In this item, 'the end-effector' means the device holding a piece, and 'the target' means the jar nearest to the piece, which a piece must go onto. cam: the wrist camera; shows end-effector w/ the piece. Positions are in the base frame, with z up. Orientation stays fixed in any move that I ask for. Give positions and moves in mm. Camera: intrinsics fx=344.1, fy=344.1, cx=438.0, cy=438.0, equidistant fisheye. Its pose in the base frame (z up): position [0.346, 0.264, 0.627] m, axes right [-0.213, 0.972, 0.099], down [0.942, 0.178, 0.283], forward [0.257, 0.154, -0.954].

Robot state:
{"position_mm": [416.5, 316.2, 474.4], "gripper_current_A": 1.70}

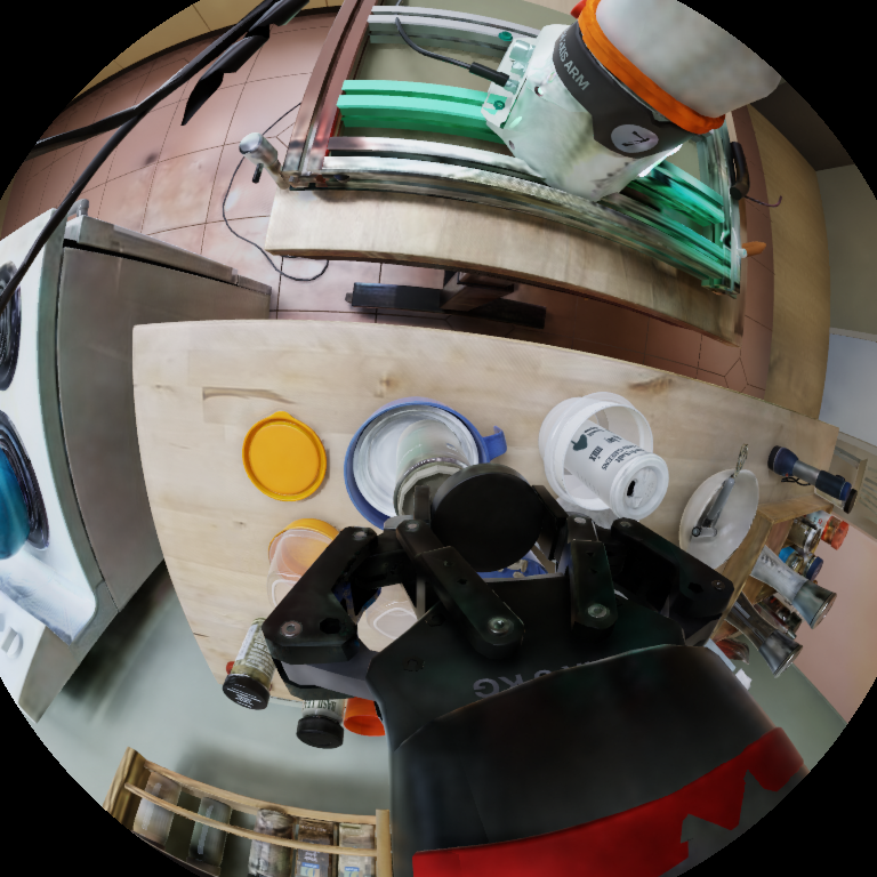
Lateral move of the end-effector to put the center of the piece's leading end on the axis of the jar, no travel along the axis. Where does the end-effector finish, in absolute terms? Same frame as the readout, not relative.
[427.3, 300.2, 474.4]

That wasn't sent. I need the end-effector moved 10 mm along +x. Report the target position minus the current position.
[10.0, 0.0, 0.0]
